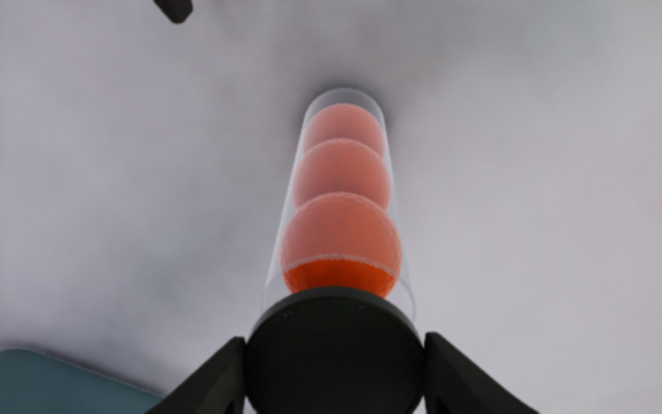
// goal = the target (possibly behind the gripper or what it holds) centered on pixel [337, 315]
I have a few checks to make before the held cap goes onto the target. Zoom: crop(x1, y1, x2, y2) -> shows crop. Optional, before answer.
crop(180, 134, 460, 414)
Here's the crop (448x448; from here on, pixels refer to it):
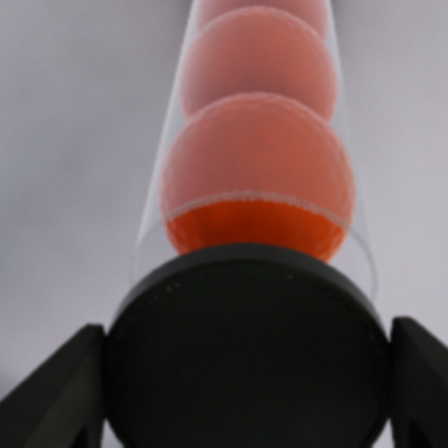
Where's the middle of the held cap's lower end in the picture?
(246, 368)
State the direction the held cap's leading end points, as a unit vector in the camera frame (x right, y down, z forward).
[0.02, -0.34, 0.94]
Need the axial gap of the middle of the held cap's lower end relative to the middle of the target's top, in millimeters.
16.7 mm
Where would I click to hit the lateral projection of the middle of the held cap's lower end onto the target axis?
(249, 370)
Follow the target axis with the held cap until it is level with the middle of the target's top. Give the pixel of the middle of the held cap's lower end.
(249, 288)
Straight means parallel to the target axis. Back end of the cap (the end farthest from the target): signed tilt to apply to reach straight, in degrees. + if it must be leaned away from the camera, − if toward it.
15°
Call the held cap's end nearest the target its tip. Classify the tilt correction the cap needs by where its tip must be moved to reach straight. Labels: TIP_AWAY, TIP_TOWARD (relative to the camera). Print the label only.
TIP_TOWARD
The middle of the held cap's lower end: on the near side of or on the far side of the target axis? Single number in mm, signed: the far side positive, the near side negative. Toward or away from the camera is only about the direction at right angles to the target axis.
-0.4
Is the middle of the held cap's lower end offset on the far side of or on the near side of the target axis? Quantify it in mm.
Near side, 0.4 mm
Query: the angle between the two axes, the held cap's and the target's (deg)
15°
